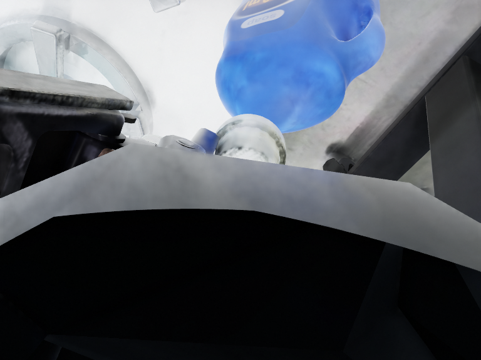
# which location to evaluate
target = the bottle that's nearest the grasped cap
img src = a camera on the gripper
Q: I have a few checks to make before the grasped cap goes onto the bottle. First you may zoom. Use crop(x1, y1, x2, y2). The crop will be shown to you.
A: crop(190, 60, 330, 200)
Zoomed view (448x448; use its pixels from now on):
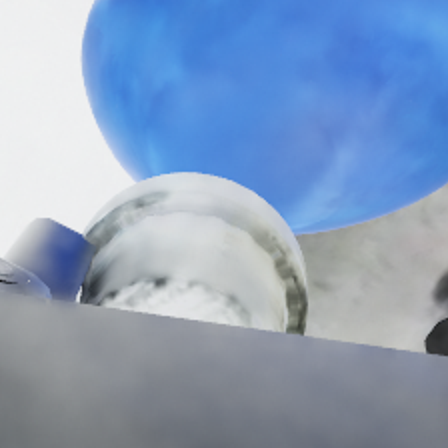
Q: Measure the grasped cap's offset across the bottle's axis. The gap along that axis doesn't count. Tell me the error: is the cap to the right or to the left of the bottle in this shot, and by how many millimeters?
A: To the left, 3.6 millimeters
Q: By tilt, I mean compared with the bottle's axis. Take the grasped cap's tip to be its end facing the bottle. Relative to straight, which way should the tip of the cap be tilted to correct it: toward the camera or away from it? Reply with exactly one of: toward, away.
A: toward
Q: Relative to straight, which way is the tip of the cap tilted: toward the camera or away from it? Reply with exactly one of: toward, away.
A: away
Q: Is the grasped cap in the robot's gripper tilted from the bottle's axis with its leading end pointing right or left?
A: left
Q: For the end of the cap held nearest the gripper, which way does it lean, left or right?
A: right
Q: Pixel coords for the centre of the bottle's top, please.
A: (268, 165)
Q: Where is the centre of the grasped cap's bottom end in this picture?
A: (188, 286)
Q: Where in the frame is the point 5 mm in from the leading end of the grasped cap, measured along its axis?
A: (185, 302)
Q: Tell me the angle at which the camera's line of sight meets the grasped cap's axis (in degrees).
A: 20°
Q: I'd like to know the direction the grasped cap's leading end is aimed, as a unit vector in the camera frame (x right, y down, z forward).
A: [0.08, -0.40, 0.91]
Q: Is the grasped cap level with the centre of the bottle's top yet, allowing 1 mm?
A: no
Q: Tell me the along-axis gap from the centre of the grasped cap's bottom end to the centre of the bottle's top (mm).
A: 25.1 mm
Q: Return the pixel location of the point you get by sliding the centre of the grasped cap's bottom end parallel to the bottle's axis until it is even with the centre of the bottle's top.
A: (239, 158)
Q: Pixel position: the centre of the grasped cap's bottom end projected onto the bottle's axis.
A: (221, 294)
